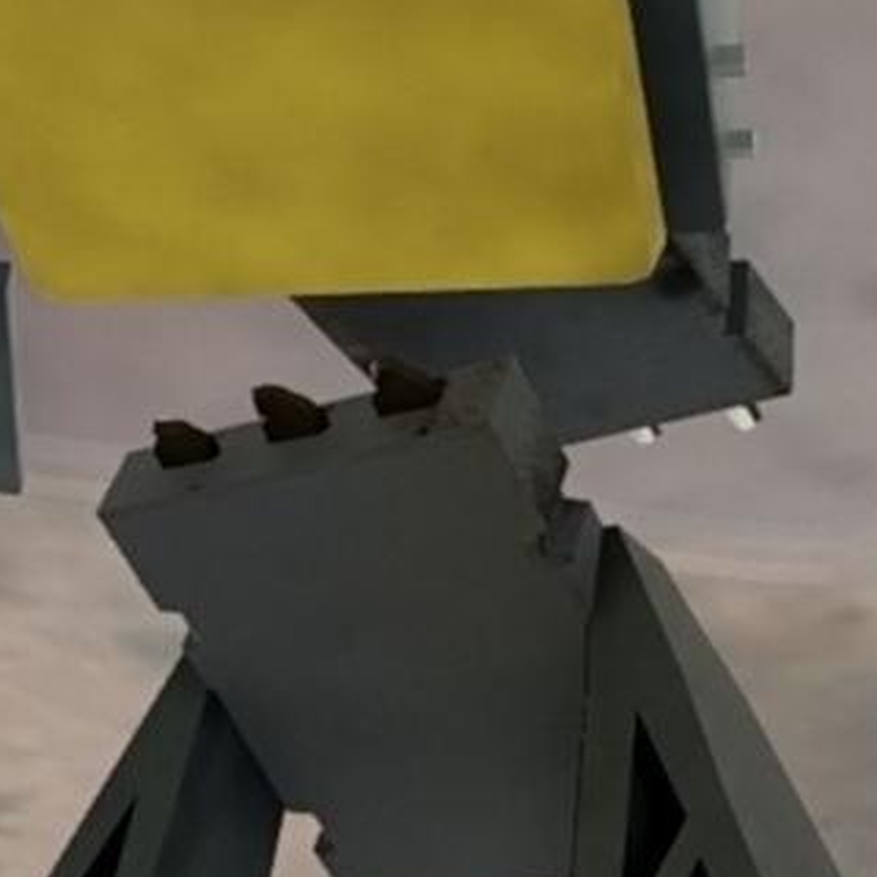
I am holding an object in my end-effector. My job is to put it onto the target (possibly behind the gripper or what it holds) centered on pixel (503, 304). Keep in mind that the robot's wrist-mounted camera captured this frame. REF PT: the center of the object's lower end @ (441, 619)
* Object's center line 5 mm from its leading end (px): (413, 694)
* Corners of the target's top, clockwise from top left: (191, 205), (564, 93), (796, 398), (454, 476)
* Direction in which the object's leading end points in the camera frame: [0.27, -0.62, 0.74]
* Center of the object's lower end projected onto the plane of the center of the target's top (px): (472, 294)
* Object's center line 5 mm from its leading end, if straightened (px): (432, 718)
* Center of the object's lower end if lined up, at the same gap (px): (475, 629)
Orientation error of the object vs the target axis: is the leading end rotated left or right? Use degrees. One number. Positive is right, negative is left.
10
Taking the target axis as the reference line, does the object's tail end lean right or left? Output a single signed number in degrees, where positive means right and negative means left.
-10
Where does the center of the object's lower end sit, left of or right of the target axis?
Left
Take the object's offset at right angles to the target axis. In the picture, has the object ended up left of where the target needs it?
Yes
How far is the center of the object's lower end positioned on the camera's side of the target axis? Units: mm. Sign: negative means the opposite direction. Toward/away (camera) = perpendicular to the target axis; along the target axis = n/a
0.6
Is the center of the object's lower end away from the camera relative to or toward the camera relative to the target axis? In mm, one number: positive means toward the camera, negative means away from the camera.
0.6
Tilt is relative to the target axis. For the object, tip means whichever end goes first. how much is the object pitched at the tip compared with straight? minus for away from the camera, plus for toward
-18°
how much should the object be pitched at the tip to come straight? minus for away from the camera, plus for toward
+18°
